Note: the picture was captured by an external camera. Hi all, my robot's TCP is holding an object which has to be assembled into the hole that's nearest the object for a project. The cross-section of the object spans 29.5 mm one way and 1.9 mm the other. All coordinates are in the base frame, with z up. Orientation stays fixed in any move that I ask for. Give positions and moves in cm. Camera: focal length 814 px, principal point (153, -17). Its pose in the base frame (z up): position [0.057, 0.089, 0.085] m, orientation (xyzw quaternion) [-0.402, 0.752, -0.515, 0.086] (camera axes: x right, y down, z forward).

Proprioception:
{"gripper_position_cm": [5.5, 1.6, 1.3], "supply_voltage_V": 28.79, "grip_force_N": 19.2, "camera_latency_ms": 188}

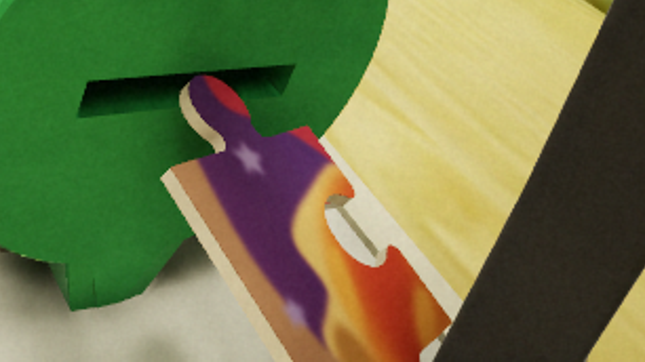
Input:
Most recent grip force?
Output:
19.2 N

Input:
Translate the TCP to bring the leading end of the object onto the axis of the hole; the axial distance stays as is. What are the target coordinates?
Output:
[5.5, 1.4, 1.0]
